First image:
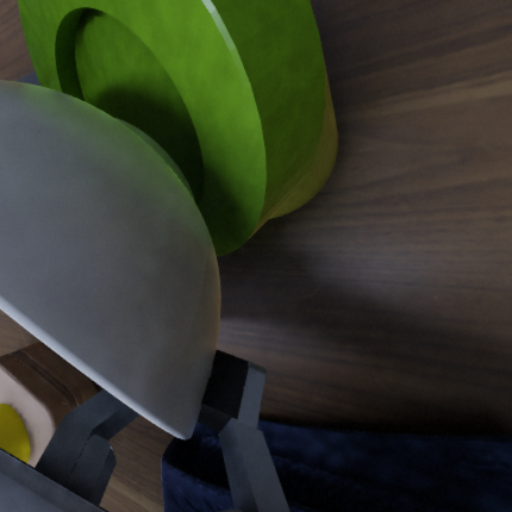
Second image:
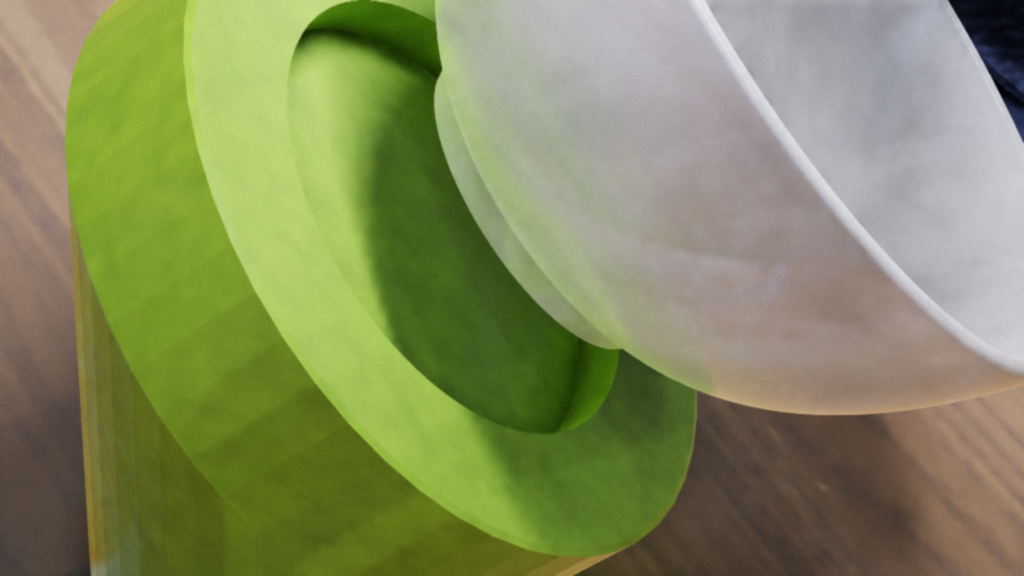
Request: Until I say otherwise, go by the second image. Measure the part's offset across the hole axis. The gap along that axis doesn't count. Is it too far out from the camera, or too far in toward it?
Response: Too far out from the camera, 17 mm.
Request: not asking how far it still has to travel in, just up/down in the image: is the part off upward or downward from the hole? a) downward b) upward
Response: a
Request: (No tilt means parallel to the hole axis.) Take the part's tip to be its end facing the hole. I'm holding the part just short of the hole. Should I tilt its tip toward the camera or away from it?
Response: Away from the camera.
